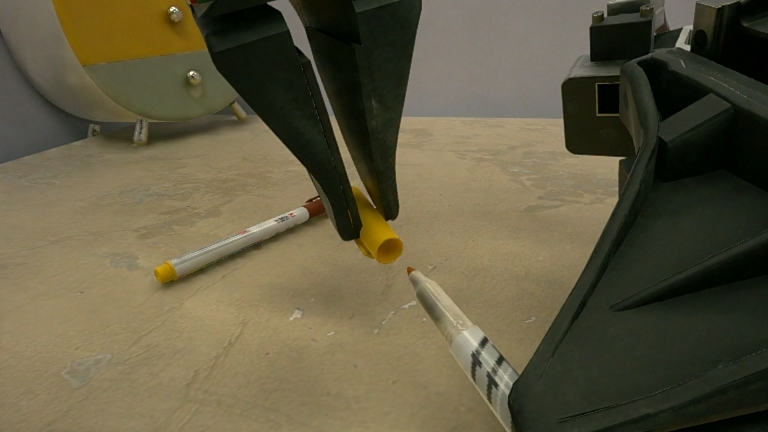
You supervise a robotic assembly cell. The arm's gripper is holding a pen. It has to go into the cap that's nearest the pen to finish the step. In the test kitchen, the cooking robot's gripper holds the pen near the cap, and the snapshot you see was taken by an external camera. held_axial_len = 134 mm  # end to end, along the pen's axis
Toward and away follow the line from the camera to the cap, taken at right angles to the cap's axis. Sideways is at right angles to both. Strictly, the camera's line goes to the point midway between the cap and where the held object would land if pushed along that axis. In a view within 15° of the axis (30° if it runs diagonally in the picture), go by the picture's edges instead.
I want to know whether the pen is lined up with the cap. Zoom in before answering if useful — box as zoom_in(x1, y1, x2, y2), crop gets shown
zoom_in(370, 220, 480, 330)
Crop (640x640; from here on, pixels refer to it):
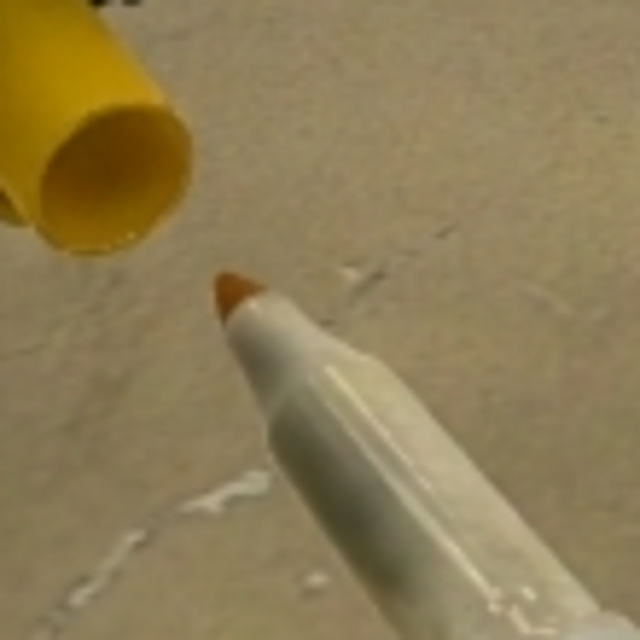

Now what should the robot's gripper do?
Shift the pen 1 mm left and 3 mm to the near side. Then slide it straight in.

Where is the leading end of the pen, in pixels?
(221, 277)

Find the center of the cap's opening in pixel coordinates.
(112, 179)

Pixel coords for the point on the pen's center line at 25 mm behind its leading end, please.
(451, 569)

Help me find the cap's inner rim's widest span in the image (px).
160 px

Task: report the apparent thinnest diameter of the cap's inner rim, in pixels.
118 px

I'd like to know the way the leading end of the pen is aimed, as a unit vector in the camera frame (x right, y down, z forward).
[-0.40, -0.46, 0.79]

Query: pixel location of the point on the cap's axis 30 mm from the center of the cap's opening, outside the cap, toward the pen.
(363, 506)

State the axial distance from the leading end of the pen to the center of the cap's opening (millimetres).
9 mm

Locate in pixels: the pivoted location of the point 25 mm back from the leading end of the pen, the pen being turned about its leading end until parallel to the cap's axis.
(452, 570)

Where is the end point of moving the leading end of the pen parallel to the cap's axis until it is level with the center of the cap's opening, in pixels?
(153, 190)

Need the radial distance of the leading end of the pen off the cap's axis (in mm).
3 mm
